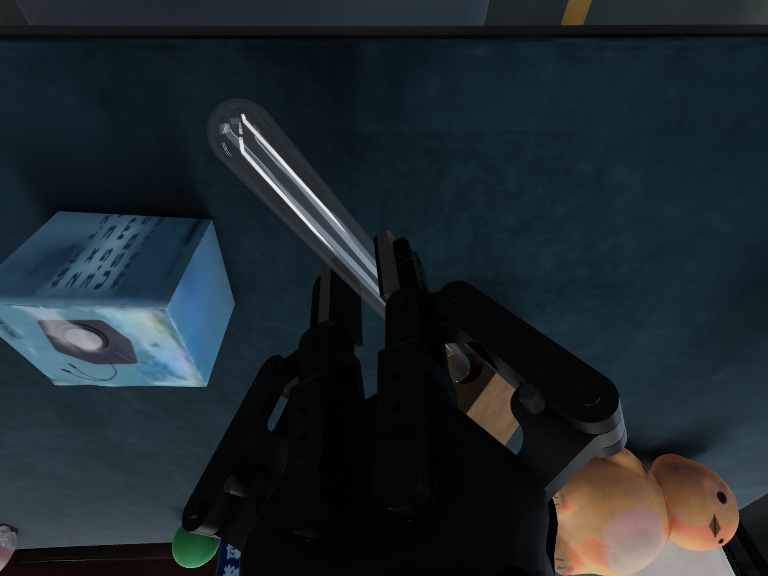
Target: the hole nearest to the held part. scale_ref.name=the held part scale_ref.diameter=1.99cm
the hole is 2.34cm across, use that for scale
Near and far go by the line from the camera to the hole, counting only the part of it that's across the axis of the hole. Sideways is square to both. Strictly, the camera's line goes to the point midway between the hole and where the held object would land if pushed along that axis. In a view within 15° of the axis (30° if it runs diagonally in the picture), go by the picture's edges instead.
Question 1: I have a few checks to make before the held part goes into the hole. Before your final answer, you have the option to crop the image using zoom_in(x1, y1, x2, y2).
zoom_in(410, 340, 510, 440)
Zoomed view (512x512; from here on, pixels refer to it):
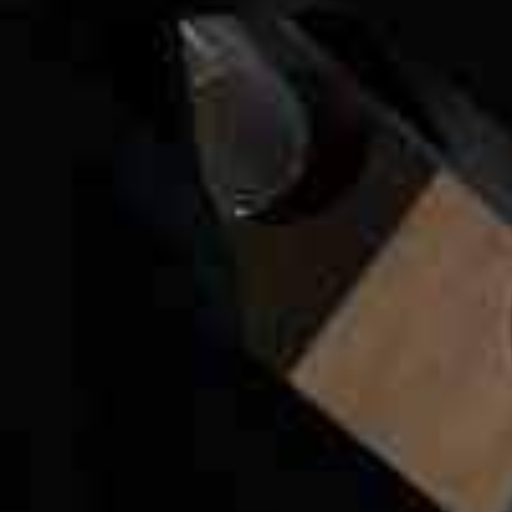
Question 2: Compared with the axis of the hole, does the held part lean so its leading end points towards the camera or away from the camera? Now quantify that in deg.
away, 10.4 deg
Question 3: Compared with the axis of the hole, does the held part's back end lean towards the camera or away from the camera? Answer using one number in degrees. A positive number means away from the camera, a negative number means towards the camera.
-10.4
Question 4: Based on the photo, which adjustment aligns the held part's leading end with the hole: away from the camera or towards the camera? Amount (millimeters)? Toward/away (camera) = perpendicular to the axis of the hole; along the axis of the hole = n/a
away, 5.1 mm
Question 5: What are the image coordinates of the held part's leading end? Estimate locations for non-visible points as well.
(232, 142)
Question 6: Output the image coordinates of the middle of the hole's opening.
(290, 144)
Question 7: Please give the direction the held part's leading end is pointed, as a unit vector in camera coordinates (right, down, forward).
[0.46, 0.51, 0.73]
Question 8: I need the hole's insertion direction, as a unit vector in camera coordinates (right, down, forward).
[0.53, 0.61, 0.59]
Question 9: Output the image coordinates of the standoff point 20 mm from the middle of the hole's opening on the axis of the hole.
(225, 67)
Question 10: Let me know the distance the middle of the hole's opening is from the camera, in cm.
27.8 cm
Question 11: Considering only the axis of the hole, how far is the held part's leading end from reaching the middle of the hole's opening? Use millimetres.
14.2 mm
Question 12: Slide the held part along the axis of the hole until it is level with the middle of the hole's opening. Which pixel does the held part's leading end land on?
(278, 195)
